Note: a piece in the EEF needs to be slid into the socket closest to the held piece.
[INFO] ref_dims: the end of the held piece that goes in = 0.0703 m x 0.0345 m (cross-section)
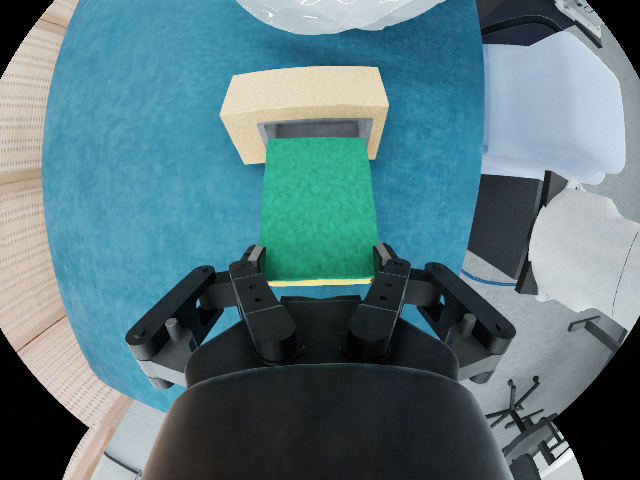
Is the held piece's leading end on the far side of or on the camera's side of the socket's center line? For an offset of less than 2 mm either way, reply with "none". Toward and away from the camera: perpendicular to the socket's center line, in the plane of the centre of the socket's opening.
Far side

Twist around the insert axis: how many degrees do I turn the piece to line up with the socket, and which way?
3°, counterclockwise

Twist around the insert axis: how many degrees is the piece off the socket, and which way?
3°, clockwise

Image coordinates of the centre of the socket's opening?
(315, 137)

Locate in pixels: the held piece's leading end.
(316, 150)

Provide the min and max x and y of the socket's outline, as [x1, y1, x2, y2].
[262, 120, 367, 154]

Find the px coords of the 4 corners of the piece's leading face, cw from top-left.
(267, 137), (364, 136), (357, 162), (274, 163)

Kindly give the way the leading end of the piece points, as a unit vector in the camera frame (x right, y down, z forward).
[-0.02, -0.95, 0.31]

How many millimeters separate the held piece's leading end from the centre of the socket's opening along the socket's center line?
6 mm

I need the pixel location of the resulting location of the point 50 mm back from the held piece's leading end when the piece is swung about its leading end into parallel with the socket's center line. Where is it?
(316, 209)

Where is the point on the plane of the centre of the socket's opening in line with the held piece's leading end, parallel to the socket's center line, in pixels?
(316, 143)
